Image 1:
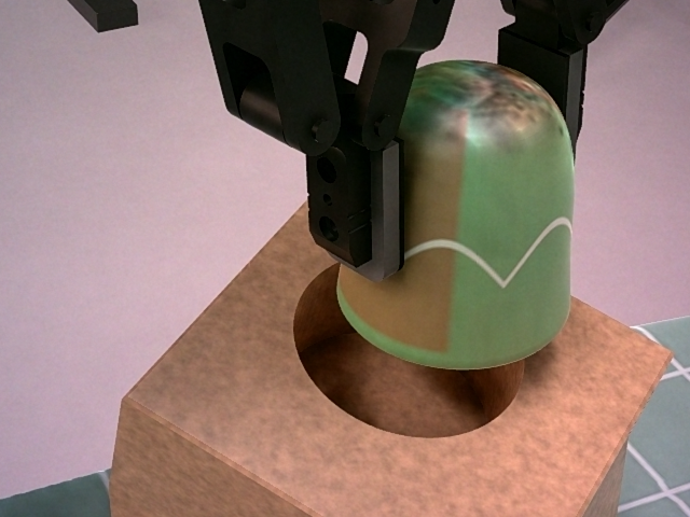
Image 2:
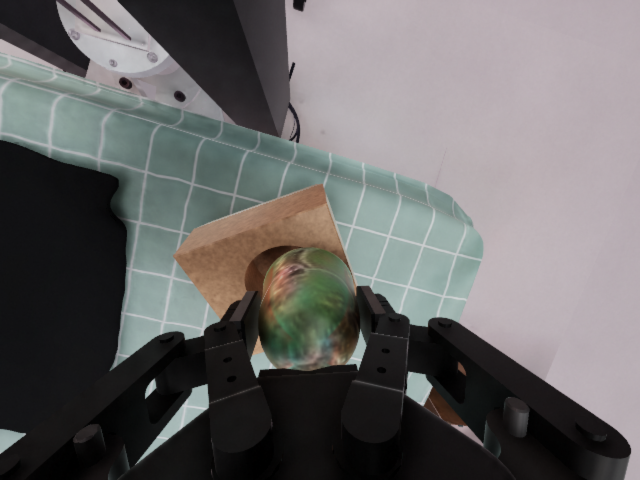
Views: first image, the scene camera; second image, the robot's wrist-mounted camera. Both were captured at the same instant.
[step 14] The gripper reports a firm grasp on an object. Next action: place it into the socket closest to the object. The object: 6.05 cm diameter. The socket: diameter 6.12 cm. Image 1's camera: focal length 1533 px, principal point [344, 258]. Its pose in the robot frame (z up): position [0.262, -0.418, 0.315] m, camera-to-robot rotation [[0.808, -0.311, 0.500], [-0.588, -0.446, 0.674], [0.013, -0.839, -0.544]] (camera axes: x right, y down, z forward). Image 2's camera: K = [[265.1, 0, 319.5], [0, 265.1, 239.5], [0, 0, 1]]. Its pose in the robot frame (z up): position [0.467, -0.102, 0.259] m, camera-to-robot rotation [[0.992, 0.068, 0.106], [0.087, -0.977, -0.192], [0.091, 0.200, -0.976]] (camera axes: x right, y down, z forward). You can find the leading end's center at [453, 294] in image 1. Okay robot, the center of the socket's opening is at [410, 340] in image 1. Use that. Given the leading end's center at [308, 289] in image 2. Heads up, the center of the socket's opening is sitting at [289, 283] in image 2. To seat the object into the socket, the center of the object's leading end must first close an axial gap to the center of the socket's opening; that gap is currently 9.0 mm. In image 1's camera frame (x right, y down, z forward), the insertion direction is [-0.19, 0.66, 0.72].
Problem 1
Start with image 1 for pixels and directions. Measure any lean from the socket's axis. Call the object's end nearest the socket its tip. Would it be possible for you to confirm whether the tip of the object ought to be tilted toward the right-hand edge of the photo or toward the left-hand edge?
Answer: It ought to be tilted toward the left-hand edge.
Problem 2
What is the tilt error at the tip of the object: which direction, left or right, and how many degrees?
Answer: Right, 12.7°
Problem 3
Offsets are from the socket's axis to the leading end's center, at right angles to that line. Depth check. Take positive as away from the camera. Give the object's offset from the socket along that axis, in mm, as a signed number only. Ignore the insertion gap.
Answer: +12.0
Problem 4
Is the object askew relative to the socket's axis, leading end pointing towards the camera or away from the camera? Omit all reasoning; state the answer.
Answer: towards
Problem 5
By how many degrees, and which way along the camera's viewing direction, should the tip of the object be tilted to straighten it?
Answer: 7.3° away from the camera
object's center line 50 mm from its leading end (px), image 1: [465, 131]
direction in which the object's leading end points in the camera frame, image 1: [-0.02, 0.80, 0.60]
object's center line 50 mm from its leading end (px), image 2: [309, 334]
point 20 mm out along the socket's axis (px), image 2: [287, 302]
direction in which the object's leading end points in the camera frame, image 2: [-0.05, -0.25, 0.97]
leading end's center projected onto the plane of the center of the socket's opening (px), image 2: [308, 281]
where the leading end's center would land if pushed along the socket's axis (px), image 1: [444, 316]
